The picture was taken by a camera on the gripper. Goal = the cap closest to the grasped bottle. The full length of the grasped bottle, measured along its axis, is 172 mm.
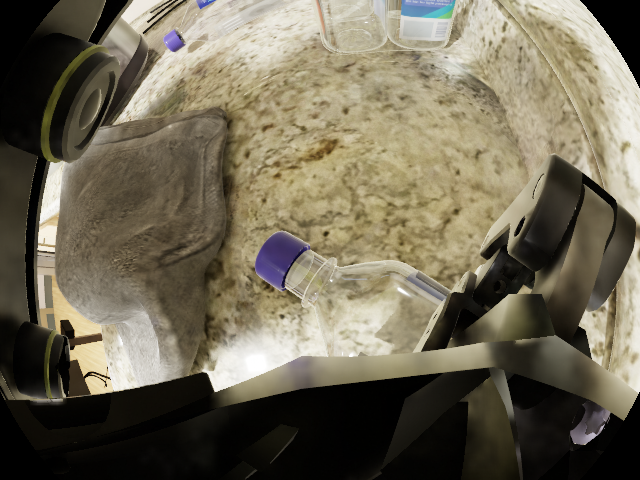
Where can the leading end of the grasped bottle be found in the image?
[299, 269]
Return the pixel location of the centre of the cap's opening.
[295, 268]
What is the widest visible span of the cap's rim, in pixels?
51 px
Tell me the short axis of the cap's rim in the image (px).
12 px
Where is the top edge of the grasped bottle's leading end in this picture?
[311, 250]
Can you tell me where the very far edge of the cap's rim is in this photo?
[300, 271]
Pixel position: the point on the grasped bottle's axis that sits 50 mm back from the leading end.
[376, 318]
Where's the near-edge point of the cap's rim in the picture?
[290, 264]
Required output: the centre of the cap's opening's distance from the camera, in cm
13.9 cm
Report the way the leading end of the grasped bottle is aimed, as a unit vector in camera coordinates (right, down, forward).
[-0.82, -0.48, 0.32]
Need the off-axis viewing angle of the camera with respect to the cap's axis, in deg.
77 deg
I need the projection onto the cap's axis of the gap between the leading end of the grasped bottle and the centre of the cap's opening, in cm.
0.24 cm
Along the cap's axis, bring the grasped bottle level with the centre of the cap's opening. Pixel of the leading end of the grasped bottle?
[295, 267]
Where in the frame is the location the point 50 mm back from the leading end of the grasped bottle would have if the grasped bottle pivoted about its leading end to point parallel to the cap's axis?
[377, 315]
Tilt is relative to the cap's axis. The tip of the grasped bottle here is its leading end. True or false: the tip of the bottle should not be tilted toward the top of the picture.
True
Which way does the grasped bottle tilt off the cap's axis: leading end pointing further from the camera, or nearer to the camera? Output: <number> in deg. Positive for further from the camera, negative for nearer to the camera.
7
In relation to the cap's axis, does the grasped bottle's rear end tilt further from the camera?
no
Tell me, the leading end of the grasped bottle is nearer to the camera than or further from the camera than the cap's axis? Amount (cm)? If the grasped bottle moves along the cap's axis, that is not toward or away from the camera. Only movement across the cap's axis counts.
Unclear from this view: probably between 0.90 cm nearer and 0.20 cm further. I'd look again from closer, or from another side.
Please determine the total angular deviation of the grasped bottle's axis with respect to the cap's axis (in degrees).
7 deg
